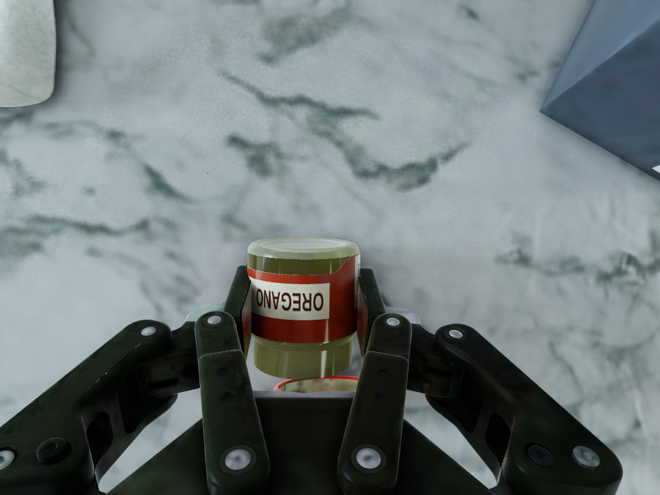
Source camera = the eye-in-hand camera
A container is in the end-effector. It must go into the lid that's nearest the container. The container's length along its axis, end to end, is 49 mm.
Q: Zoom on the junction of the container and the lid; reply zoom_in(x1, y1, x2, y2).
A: zoom_in(180, 160, 440, 420)
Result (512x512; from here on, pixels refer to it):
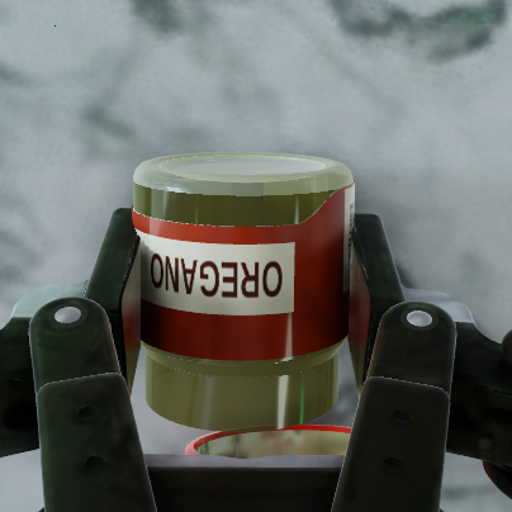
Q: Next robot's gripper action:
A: Tilt the container's tail end 14 degrees away from the viewer, pivoting on its leading end. Move the container 10.5 mm to the right and 4.8 mm toward the viewer. Then slide it straight in.
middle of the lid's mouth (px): (293, 443)
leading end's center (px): (242, 391)
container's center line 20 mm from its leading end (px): (242, 299)
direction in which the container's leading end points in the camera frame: [-0.01, 0.99, 0.14]
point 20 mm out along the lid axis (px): (292, 344)
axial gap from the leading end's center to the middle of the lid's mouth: 9.9 mm
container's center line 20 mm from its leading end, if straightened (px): (241, 295)
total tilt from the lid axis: 14 degrees
